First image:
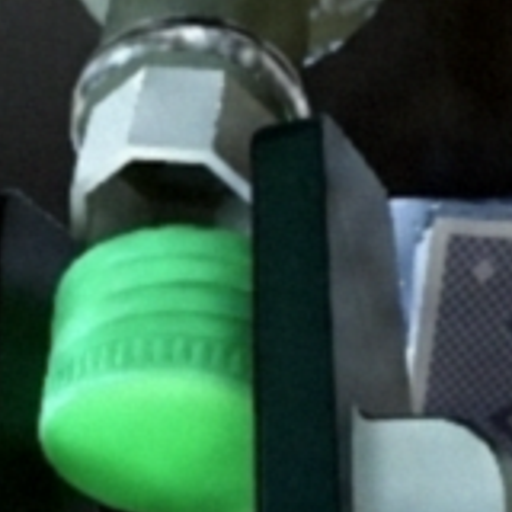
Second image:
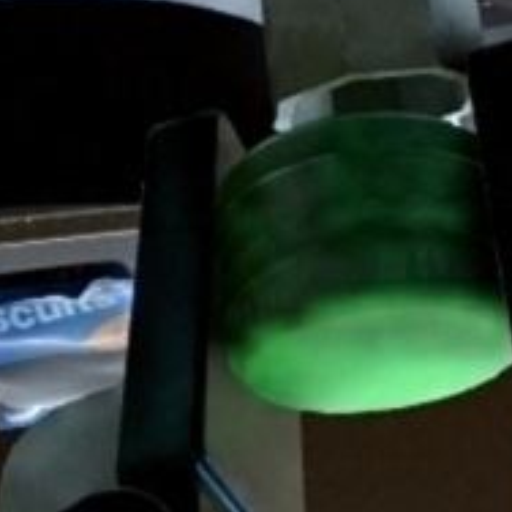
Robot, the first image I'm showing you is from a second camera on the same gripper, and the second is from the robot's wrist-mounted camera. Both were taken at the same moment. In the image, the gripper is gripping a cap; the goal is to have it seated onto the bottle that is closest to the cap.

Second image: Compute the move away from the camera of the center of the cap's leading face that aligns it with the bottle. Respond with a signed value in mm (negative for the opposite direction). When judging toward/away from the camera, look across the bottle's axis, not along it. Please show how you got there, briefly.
The second image: leading end at (358,176), bottle at (381,106)
The first image: leading end at (194,301), bottle at (168,228)
Let g be the gap along the axis, d the offset away from the second image's camera, and s the offset to the right in the second image
s ≈ -2.9 mm
In the second image it looks 5.8 mm out along the axis: 0.95 g + 0.3 d = 5.8
In the first image it looks 6.2 mm out along the axis: 0.63 g - 0.74 d + 0.23 s = 6.2
Solving: g = 7.1 mm, d = -3.2 mm
=> +3.2
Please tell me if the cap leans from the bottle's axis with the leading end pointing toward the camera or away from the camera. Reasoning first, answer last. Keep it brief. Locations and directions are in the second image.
If it were straight, the cap would be seen about 75° from end-on
It's seen about 63° from end-on
Its tail end leans 75 - 63 = 12° toward the camera, so its leading end points away from the camera
=> away
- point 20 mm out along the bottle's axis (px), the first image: (140,371)
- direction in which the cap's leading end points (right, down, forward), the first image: [0.12, -0.76, 0.64]
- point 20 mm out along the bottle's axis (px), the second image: (411,324)
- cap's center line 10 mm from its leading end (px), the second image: (372,282)
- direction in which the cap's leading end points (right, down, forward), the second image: [-0.12, -0.83, 0.54]
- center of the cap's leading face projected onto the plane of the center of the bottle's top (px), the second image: (348,100)
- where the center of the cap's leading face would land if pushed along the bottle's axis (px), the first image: (202,253)
